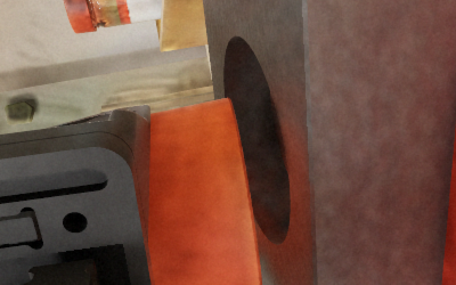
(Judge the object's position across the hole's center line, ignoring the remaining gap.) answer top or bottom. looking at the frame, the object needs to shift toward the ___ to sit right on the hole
top
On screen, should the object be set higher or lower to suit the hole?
higher
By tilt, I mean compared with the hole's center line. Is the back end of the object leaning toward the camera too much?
No
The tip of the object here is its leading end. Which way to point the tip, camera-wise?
Away from the camera.
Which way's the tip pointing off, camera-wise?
Toward the camera.
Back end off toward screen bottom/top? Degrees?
Toward screen top, 4°
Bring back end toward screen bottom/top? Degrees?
Toward screen bottom, 4°
